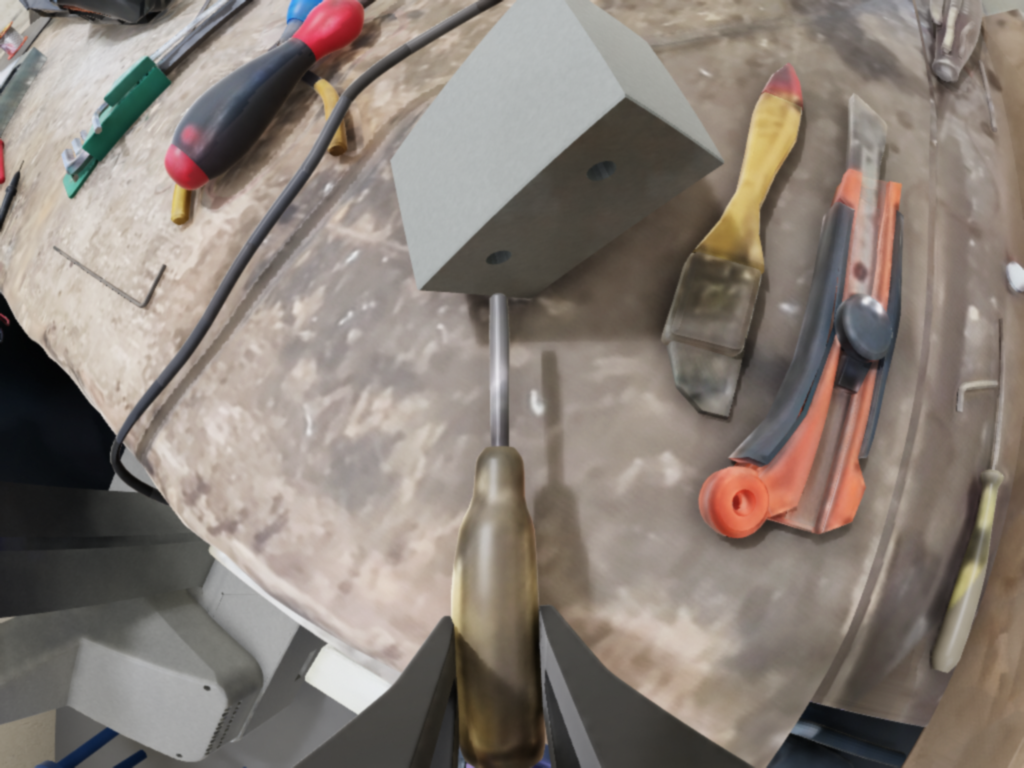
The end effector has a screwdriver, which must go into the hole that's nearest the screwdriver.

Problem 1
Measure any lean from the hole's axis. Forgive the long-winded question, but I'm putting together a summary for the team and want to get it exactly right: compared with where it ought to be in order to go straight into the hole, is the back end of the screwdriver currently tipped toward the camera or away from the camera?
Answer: Toward
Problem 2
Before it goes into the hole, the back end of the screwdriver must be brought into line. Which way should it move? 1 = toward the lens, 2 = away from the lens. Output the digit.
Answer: 2
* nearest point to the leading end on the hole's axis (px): [506, 284]
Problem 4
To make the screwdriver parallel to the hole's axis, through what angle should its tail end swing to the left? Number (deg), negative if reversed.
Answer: -14
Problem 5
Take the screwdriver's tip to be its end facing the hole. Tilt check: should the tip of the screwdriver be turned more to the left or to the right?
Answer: left
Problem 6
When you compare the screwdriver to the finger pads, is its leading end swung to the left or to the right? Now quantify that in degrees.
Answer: 0°
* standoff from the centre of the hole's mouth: 7.7 mm
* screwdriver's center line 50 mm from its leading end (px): [503, 502]
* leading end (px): [498, 295]
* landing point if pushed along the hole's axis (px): [490, 269]
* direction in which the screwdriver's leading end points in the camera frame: [-0.03, -0.97, 0.26]
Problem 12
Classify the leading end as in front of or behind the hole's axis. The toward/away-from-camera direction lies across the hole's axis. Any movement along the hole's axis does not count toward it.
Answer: behind
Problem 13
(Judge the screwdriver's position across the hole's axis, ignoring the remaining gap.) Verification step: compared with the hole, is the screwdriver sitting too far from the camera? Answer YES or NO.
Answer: YES
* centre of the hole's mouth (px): [498, 257]
